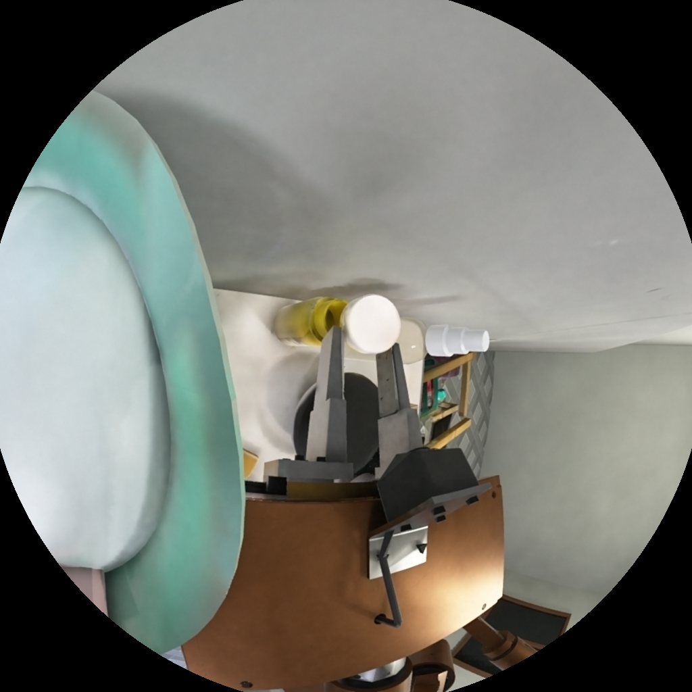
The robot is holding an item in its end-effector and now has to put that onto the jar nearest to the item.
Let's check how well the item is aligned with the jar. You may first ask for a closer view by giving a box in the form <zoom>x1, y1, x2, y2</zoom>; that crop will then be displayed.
<zoom>300, 260, 400, 360</zoom>
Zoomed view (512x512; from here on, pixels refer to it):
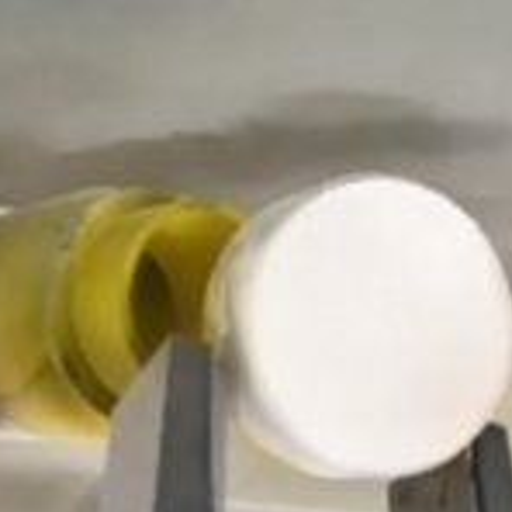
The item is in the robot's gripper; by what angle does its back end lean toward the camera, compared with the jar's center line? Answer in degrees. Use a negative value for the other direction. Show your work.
If it were straight, the item would be seen about 43° from end-on
It's seen about 24° from end-on
Its back end leans 43 - 24 = 19° toward the camera, so its leading end points away from the camera
So: 19
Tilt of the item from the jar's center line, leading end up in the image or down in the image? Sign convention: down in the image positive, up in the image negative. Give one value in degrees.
3
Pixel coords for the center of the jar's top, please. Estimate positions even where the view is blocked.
(207, 303)
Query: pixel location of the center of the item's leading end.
(334, 333)
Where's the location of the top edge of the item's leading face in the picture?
(318, 192)
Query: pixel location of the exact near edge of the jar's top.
(119, 310)
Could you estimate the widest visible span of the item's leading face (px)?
285 px
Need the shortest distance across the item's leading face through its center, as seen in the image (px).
258 px
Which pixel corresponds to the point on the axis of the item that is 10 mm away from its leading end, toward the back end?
(374, 326)
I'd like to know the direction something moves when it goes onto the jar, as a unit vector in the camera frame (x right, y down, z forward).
[-0.62, -0.01, 0.79]
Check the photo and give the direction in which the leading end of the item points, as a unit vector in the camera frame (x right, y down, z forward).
[-0.33, 0.00, 0.94]
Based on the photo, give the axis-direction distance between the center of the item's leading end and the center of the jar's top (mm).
22.3 mm
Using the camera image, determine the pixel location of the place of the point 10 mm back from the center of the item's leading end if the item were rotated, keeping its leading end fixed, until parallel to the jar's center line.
(399, 329)
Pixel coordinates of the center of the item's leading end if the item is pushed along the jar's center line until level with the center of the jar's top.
(212, 342)
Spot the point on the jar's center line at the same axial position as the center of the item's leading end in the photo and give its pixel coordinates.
(329, 289)
